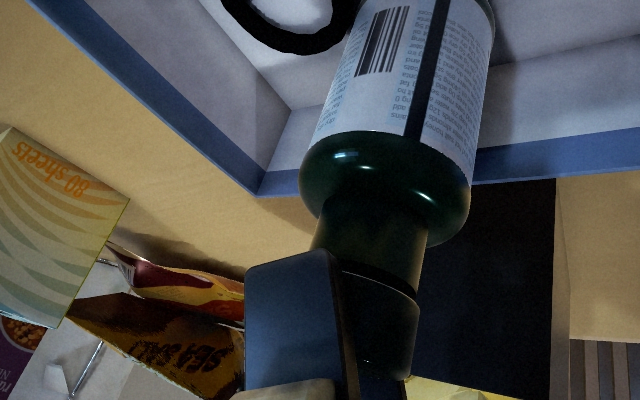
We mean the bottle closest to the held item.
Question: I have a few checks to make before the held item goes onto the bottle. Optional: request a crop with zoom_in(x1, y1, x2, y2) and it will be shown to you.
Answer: zoom_in(230, 170, 440, 380)
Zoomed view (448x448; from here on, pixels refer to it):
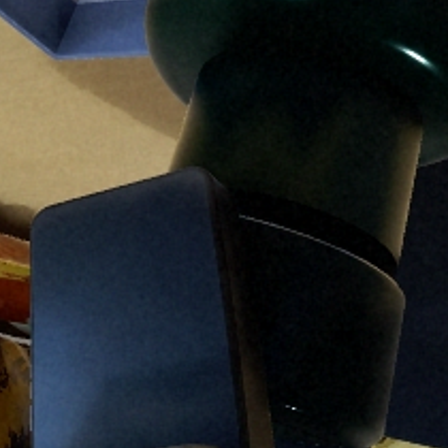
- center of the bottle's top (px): [273, 241]
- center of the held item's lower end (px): [246, 259]
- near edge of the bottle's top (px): [286, 198]
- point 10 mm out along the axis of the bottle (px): [254, 318]
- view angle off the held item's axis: 77°
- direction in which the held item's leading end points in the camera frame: [0.27, -0.88, 0.40]
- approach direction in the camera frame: [0.28, -0.85, 0.46]
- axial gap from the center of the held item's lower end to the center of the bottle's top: 3.3 mm
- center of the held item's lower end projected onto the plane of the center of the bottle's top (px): [252, 234]

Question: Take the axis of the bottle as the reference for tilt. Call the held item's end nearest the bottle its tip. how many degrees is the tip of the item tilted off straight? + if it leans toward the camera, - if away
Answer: +4°
